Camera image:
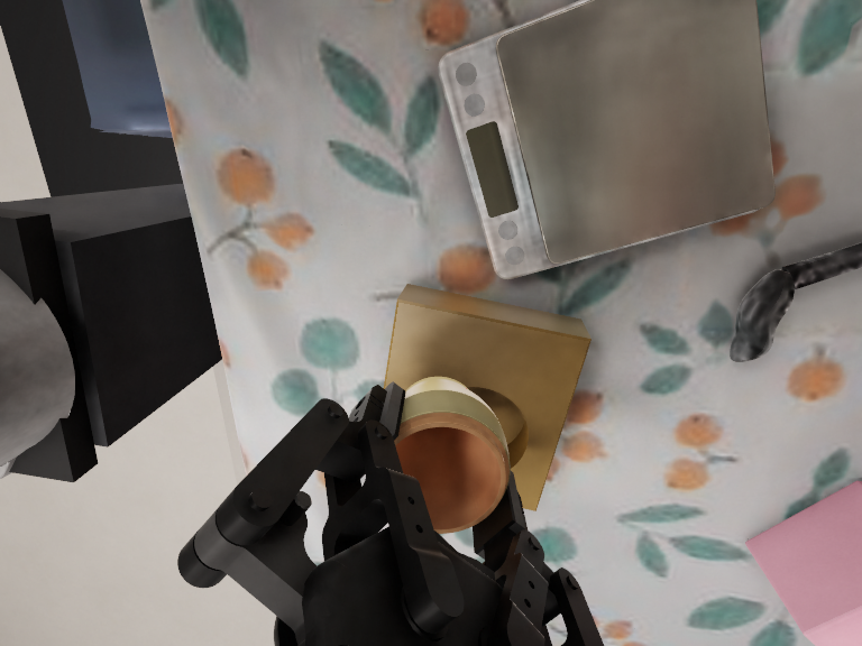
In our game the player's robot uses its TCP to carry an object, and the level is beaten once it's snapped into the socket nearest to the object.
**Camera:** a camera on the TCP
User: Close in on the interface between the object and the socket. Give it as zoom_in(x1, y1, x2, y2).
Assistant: zoom_in(250, 230, 600, 580)
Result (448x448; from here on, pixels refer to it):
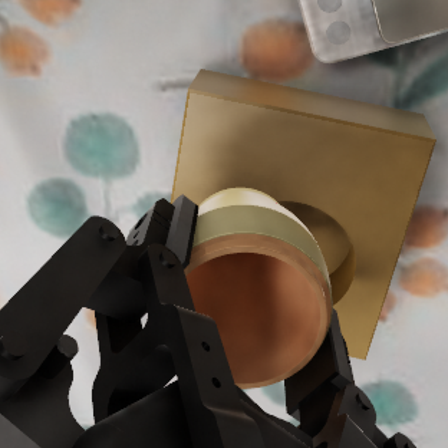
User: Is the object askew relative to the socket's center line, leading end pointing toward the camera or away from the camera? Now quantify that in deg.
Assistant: Away, 3.5°
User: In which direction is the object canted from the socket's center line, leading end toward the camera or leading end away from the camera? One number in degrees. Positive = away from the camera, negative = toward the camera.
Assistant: 3.5
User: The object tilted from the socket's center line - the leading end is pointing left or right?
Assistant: Left
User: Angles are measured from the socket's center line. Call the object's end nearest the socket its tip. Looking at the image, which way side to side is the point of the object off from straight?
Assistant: Left
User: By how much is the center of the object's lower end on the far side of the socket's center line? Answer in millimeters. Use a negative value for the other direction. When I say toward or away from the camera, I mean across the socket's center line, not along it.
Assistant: -13.1
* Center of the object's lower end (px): (239, 233)
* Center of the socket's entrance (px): (286, 262)
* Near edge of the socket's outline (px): (295, 201)
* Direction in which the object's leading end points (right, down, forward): [-0.01, -0.30, 0.95]
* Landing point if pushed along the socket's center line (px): (241, 227)
